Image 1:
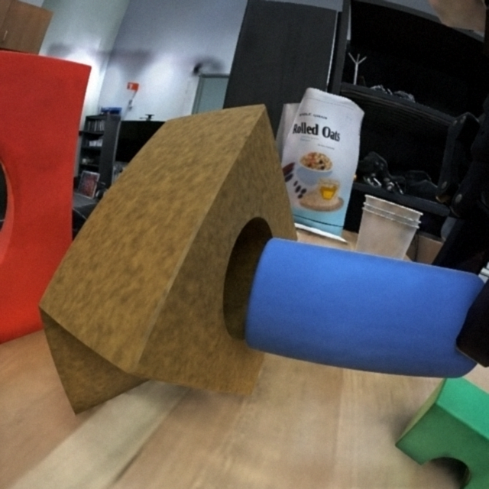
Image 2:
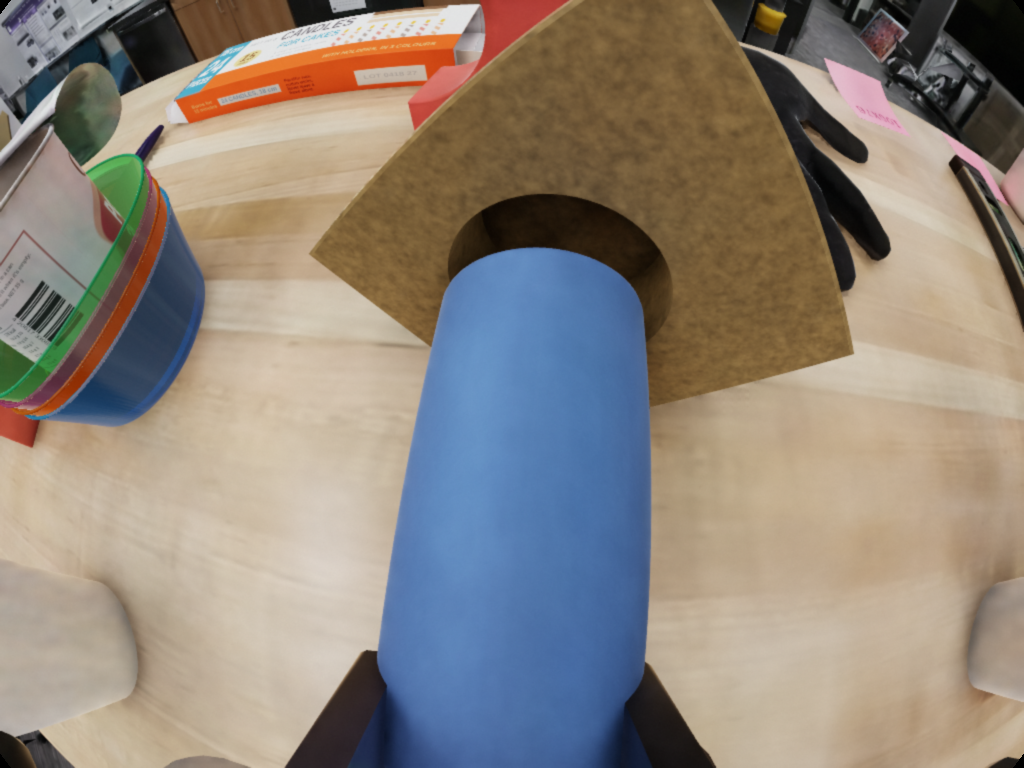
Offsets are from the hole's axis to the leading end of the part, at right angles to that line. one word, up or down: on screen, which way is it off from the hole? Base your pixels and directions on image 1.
down

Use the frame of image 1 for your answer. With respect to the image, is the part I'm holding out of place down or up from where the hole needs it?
down

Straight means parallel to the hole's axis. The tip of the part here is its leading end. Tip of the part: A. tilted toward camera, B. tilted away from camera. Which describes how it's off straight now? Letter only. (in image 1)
A

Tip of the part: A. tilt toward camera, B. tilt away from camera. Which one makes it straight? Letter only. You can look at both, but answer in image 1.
B

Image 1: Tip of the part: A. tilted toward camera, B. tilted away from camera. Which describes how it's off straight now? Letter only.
A
